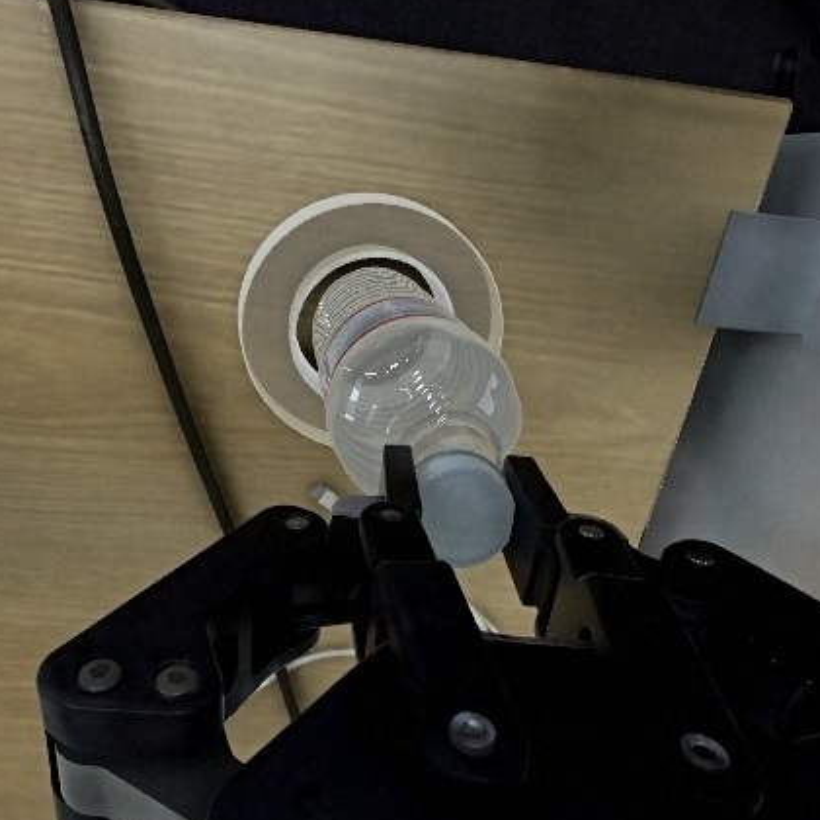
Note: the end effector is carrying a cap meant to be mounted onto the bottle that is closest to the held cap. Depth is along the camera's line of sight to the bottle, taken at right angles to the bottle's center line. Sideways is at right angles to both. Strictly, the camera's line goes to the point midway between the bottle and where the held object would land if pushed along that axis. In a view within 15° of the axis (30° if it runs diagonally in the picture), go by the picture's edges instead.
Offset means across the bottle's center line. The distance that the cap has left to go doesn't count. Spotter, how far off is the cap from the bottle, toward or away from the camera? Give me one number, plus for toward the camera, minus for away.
-2.4 mm
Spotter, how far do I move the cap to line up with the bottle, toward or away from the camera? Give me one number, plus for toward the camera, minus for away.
+2.4 mm
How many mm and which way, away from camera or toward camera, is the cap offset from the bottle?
2.4 mm away from the camera.
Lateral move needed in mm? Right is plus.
3.9 mm
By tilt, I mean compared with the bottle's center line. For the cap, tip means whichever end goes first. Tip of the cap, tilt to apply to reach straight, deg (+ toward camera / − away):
10.4°
